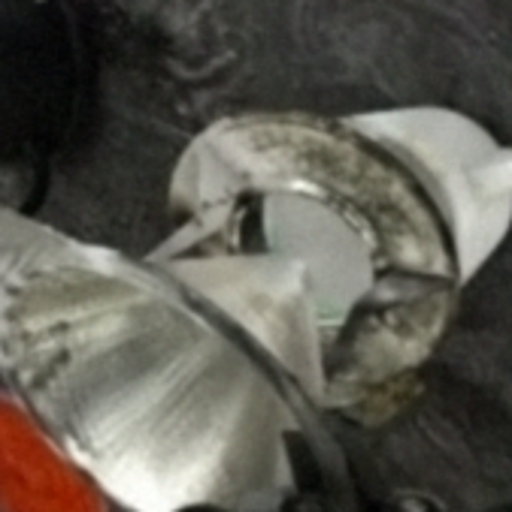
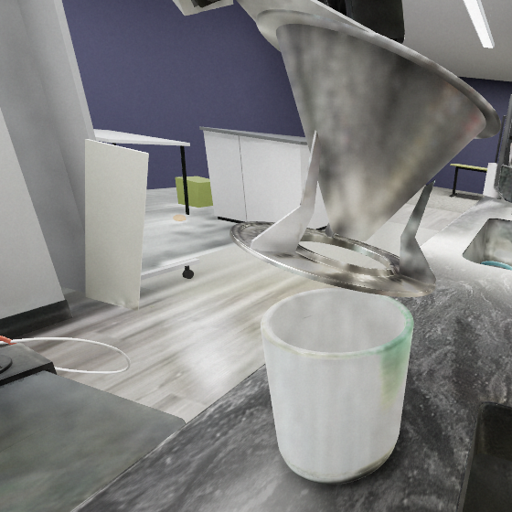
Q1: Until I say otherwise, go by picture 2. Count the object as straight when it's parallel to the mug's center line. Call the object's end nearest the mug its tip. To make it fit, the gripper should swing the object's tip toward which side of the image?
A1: Right

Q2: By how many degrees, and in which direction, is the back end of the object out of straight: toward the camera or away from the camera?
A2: 5.1°, away from the camera

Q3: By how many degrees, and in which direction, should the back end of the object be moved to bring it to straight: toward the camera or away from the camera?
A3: 5.1°, toward the camera
